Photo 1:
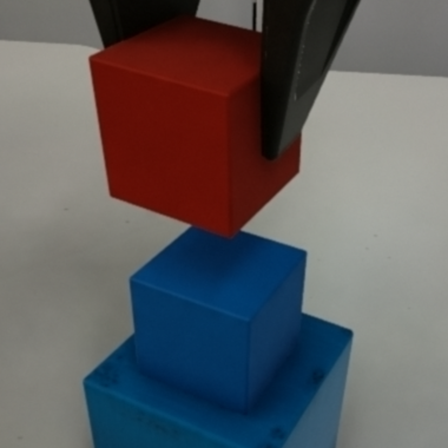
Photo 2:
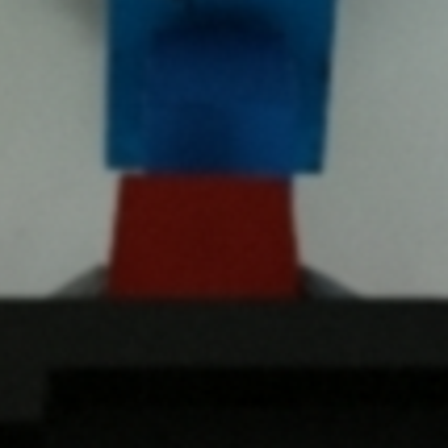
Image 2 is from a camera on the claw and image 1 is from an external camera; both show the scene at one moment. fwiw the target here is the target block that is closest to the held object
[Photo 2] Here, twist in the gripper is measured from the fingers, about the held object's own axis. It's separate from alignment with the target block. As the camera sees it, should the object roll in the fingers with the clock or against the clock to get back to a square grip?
against the clock
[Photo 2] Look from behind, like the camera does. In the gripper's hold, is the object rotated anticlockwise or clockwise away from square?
It's rotated clockwise by 1.7 degrees.
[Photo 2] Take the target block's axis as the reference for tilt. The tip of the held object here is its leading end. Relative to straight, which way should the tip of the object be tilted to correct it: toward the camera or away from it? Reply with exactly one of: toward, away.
away
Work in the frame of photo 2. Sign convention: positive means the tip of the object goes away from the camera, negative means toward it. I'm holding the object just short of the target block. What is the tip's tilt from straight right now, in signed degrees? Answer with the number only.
-3.8
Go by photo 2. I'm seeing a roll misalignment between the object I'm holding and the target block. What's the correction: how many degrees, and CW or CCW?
1.9° CCW
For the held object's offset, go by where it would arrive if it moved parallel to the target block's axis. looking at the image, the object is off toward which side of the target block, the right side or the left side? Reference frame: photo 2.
the left side
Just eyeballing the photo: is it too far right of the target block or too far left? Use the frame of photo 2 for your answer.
It's too far left.
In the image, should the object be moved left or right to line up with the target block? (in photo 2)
Right
